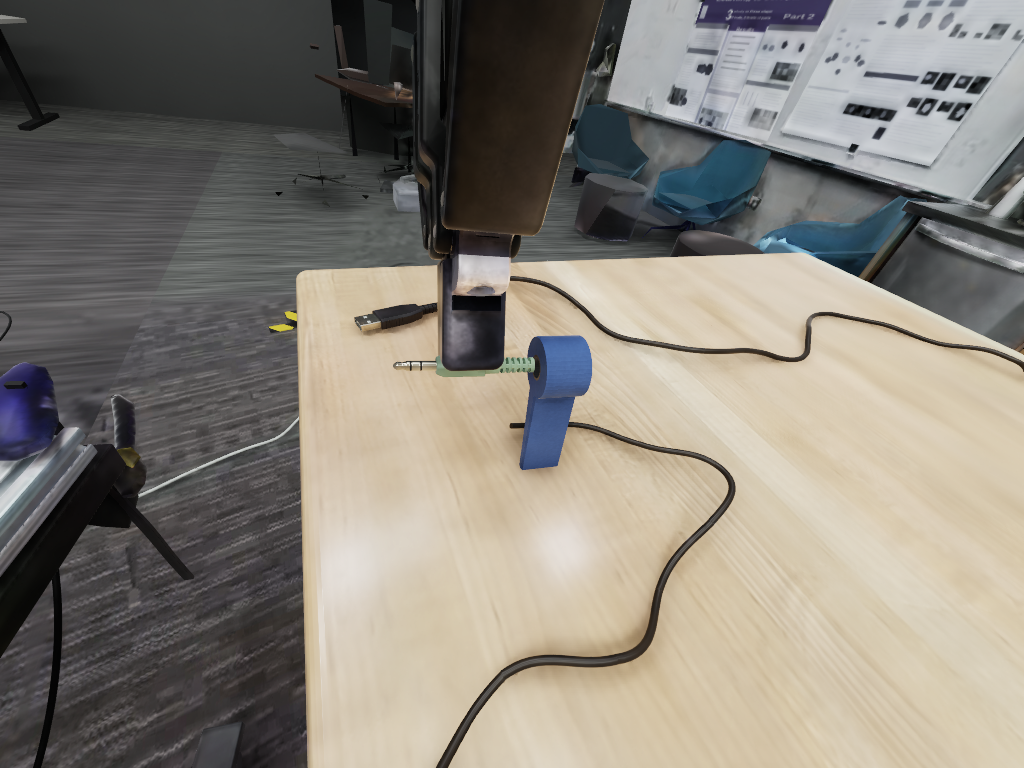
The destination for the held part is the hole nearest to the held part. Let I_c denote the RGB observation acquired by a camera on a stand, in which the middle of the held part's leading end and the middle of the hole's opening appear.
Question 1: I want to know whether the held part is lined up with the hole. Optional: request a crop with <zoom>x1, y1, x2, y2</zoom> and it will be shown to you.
<zoom>460, 320, 560, 420</zoom>
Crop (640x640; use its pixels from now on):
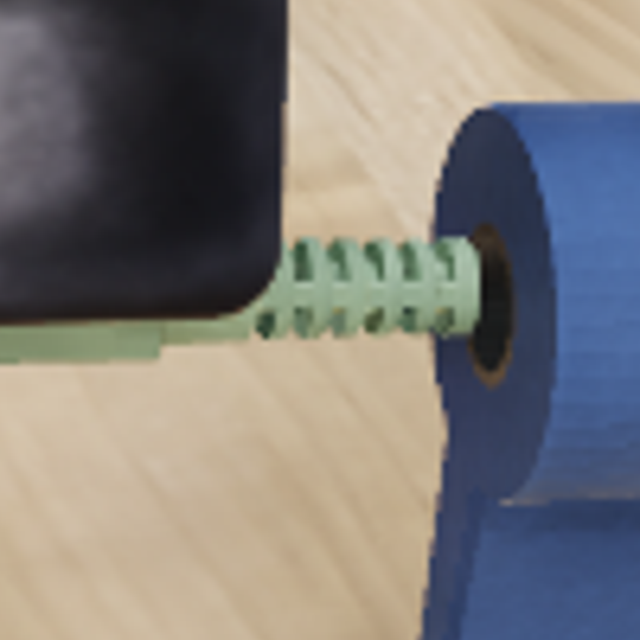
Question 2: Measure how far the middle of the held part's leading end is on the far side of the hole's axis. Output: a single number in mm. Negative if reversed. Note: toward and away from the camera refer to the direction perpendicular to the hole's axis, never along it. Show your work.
Leading end at (464, 287), hole at (487, 304)
Gap along the axis ≈ 3.2 mm
Pushed straight in, it lands at (514, 285)
Its miss has a component of 27.7 px nearer to the camera
Scale that way ≈ 5.41 px/mm
Offset = 27.7 / 5.41 = 5.1 mm
Answer: -5.1
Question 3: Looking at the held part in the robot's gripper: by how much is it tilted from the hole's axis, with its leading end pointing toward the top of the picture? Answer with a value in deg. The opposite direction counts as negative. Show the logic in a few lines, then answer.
Leading end at (464, 287)
10 mm back along its center line: (304, 288)
If it were straight, that would be at (302, 293)
The difference has a component of 5.0 px toward the top of the picture
At about 17.11 px/mm, that's 5.0 / 17.11 = 0.3 mm
Its tail end leans asin(0.3 / 10) = 2° that way, so its leading end points toward the bottom of the picture
Answer: -2
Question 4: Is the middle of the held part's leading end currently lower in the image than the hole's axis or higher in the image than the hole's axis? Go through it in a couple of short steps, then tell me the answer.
Leading end at (464, 287), hole at (487, 304)
Gap along the axis ≈ 3.2 mm
Pushed straight in, it lands at (514, 285)
Its miss has a component of 18.7 px toward the top of the picture
Scale that way ≈ 16.44 px/mm
Offset = 18.7 / 16.44 = 1.1 mm
Answer: higher
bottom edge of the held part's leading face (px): (465, 335)
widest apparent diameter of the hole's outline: 135 px
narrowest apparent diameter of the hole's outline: 44 px
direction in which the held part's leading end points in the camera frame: [0.95, -0.02, 0.30]
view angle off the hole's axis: 71 deg
